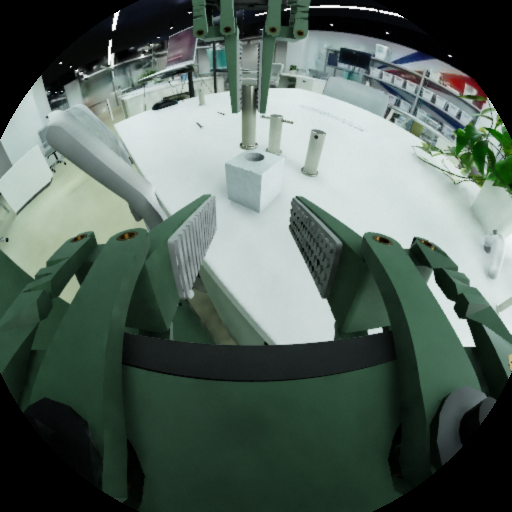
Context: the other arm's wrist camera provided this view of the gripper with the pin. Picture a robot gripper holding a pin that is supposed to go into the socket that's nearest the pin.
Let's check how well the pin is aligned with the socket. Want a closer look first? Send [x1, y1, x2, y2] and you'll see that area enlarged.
[200, 50, 320, 170]
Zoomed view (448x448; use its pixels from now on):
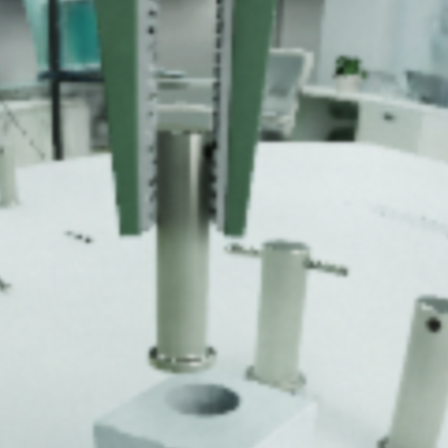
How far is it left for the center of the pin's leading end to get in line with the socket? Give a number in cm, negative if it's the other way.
-0.59
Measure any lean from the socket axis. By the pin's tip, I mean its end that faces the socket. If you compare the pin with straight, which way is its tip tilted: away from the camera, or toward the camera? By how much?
Toward the camera, 3 degrees
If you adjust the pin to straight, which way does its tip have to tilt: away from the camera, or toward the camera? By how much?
Away from the camera, 3 degrees
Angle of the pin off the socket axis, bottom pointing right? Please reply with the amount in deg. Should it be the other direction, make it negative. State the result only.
0
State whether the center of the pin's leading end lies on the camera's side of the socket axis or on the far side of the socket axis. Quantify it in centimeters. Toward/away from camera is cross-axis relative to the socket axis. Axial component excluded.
Hard to tell from this view: probably between 0.70 cm to the camera's side and 0.40 cm to the far side. A closer look or another angle would help.
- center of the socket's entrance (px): [202, 399]
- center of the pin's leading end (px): [181, 362]
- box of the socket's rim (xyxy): [164, 383, 240, 416]
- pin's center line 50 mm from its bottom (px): [183, 184]
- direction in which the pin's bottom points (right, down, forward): [-0.02, 0.61, 0.80]
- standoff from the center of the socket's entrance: 1.25 cm
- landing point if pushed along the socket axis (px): [181, 402]
